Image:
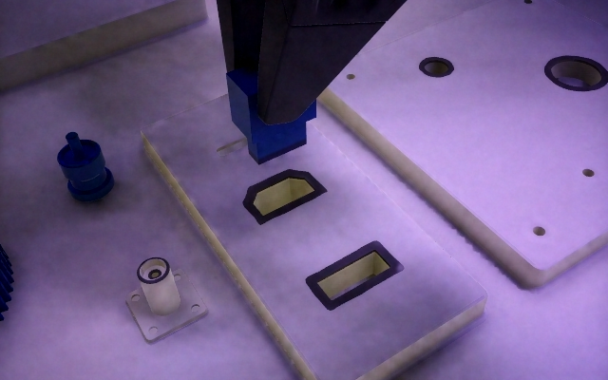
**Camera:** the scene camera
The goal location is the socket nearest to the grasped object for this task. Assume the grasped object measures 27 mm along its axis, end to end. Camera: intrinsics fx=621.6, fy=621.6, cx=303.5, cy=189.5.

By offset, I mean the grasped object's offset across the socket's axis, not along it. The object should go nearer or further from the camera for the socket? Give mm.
Nearer, 6.6 mm.

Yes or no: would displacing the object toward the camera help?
Yes

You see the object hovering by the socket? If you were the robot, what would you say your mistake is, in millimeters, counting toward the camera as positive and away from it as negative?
-6.6 mm
